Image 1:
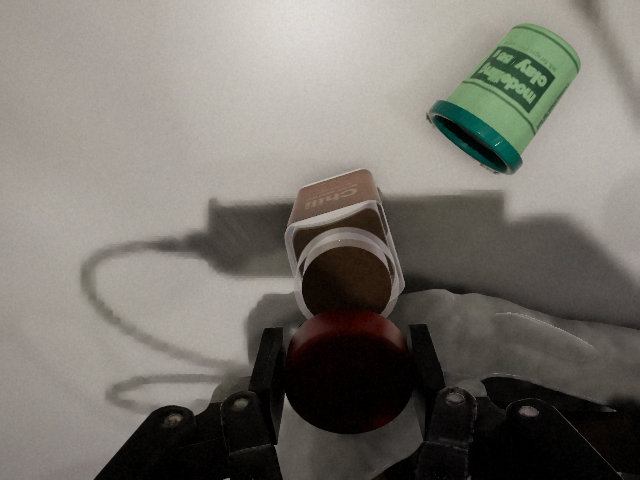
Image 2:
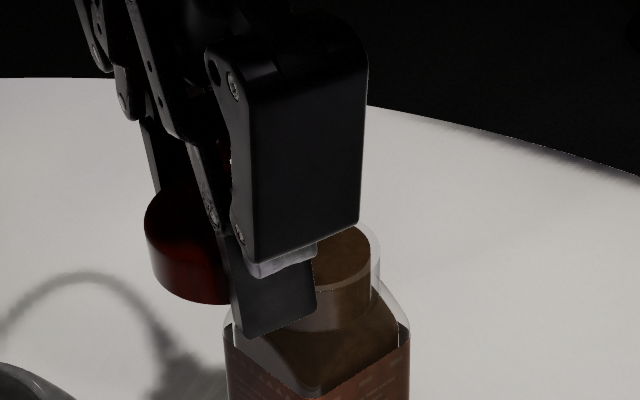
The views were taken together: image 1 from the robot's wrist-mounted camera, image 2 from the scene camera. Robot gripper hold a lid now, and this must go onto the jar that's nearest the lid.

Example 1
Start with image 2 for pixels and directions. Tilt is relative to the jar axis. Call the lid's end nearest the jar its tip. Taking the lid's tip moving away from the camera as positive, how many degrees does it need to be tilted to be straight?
-2°
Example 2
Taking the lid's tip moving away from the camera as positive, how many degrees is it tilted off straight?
2°
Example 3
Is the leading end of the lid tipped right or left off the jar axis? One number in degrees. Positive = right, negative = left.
4
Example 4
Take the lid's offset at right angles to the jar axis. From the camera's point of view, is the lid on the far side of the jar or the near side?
The near side
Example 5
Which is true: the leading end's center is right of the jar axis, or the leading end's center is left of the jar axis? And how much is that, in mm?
left, 23 mm
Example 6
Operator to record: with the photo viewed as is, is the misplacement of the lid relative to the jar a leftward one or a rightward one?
Leftward
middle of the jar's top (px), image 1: (346, 288)
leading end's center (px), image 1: (347, 359)
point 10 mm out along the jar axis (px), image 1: (347, 300)
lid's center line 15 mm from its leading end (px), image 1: (348, 386)
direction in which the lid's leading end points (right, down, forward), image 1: [0.04, -0.39, 0.92]
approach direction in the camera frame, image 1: [0.04, -0.31, 0.95]
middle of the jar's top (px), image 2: (313, 249)
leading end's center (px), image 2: (231, 252)
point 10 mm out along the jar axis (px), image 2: (312, 220)
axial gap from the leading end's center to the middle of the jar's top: 8 mm
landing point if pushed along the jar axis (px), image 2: (233, 274)
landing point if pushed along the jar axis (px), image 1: (347, 348)
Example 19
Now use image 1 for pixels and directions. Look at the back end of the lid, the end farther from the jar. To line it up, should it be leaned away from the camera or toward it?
Toward it
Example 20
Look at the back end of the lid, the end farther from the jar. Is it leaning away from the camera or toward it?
Away
